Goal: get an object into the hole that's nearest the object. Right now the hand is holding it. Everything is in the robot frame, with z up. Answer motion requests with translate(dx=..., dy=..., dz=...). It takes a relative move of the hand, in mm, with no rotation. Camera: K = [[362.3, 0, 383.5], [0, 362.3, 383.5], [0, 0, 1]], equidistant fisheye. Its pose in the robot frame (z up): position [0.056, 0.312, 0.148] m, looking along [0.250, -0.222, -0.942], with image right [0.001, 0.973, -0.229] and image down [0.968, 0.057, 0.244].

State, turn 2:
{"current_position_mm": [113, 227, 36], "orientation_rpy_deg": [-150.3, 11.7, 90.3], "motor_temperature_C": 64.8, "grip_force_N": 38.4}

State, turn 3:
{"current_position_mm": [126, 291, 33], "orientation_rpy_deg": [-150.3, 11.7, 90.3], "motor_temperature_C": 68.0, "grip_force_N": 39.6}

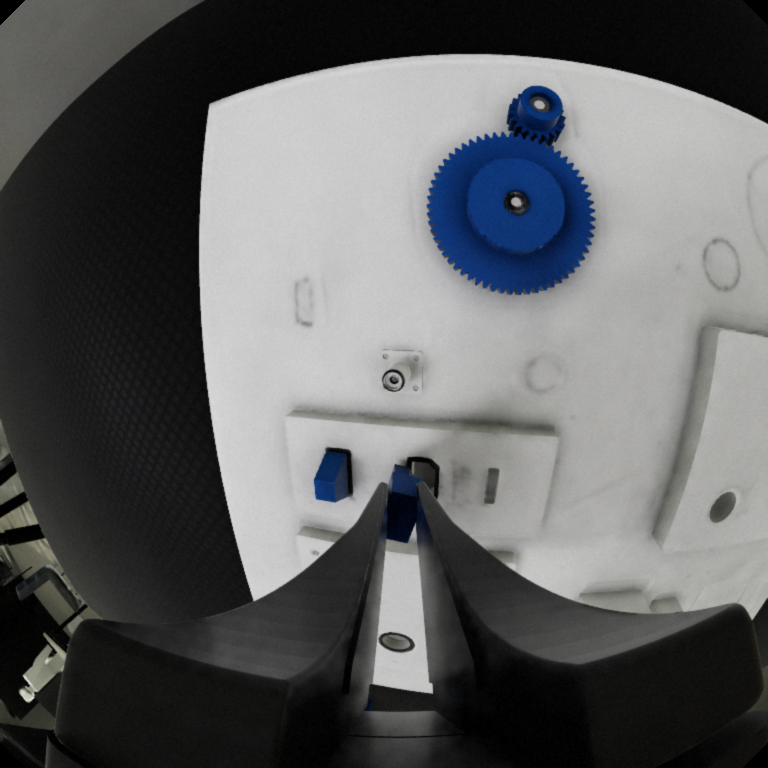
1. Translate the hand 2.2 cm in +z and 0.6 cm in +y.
translate(dx=0, dy=6, dz=22)
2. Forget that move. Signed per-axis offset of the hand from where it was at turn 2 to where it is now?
[13, 64, -3]
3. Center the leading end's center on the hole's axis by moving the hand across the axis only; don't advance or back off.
translate(dx=0, dy=9, dz=0)
